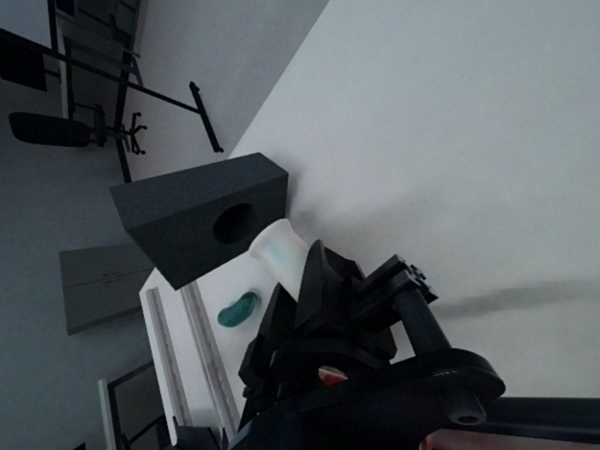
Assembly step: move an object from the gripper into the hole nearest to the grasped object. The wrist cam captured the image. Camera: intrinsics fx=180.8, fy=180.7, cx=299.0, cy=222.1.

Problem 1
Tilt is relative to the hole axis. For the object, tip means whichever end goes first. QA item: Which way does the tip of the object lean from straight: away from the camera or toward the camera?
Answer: The tip leans 13° toward the camera.

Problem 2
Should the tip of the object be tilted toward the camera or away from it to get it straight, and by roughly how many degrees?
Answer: Away from the camera, 13°

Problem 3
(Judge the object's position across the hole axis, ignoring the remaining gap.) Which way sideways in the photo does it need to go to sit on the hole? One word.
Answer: left

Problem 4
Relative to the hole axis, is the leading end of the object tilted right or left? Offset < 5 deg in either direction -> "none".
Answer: none

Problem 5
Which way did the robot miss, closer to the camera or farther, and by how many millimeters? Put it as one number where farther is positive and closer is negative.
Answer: -5.8 mm
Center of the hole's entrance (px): [238, 224]
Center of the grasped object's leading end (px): [268, 236]
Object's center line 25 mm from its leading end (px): [298, 268]
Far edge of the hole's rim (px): [248, 234]
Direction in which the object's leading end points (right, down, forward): [-0.69, -0.68, 0.25]
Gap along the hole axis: 26.6 mm
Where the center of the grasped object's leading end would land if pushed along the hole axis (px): [244, 211]
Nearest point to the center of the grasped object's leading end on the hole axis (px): [260, 250]
